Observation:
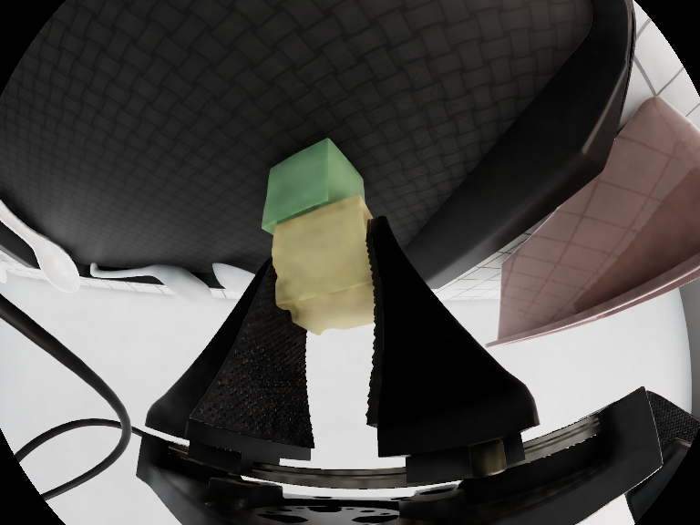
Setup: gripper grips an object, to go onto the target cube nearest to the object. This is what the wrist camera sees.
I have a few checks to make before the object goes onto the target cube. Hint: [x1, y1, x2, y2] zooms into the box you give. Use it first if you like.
[200, 140, 430, 370]
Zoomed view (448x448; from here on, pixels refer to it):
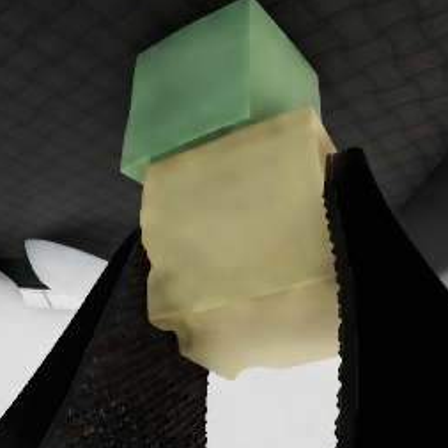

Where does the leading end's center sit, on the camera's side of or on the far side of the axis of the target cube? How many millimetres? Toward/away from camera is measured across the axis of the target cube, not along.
Camera's side, 6.8 mm

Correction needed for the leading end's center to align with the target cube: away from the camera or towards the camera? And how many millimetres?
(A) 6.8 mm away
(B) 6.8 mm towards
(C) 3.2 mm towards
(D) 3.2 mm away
A

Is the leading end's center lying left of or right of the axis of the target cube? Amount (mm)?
Right, 7.4 mm

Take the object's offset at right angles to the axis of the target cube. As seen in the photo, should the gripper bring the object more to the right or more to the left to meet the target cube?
It should bring it more to the left.

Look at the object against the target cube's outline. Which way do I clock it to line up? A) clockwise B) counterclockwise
B

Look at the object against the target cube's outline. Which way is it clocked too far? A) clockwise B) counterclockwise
A

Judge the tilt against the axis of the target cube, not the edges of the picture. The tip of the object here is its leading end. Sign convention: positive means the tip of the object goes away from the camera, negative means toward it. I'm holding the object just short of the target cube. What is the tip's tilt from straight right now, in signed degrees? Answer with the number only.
10

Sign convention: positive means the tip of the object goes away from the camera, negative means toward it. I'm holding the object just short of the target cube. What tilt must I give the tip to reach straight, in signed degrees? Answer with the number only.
-10

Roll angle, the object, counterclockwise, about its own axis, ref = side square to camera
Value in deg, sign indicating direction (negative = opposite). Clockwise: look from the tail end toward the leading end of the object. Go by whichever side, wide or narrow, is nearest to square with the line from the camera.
22

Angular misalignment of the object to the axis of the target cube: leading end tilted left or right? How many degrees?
Left, 1°
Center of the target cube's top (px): [226, 181]
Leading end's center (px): [261, 182]
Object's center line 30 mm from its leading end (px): [271, 315]
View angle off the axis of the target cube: 61°
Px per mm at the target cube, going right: 4.5
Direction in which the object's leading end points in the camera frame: [-0.09, -0.84, 0.54]
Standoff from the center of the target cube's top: 4.0 mm
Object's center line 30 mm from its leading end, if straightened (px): [266, 325]
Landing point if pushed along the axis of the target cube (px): [260, 165]
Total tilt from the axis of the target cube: 11°
